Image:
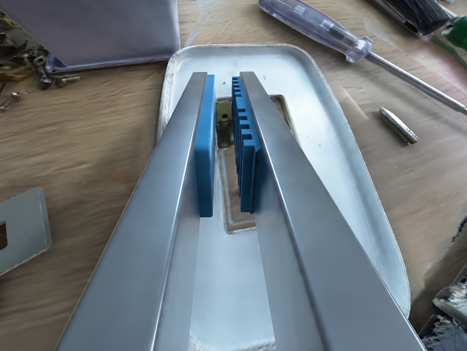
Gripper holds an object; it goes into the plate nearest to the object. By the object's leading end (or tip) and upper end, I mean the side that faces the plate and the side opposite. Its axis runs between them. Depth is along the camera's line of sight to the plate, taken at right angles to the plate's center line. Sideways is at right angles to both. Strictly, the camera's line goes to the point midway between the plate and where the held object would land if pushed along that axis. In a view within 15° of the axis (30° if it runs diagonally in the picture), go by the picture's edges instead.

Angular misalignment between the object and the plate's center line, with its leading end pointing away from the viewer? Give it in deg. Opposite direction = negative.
2

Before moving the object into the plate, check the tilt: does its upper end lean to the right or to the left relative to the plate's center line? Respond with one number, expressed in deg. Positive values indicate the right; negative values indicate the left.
1

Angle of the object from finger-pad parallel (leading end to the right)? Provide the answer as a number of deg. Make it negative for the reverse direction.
-5
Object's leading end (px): (223, 128)
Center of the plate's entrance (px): (263, 147)
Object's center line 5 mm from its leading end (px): (224, 124)
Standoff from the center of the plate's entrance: 2.2 mm
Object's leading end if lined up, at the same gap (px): (265, 145)
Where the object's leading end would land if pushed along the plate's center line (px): (223, 130)
